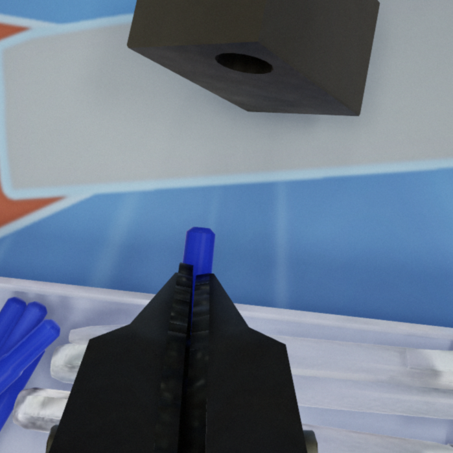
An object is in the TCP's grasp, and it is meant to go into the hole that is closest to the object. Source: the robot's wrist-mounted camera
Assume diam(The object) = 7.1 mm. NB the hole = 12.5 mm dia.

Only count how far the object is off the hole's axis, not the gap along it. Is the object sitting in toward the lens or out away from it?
in

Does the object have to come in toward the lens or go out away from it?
out

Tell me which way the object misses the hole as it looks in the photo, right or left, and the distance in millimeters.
Left, 1.9 millimeters

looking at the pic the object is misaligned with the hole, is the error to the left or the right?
to the left

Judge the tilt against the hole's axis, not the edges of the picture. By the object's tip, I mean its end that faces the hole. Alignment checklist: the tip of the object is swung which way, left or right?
left

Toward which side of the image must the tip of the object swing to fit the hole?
Right

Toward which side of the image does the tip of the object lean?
Left
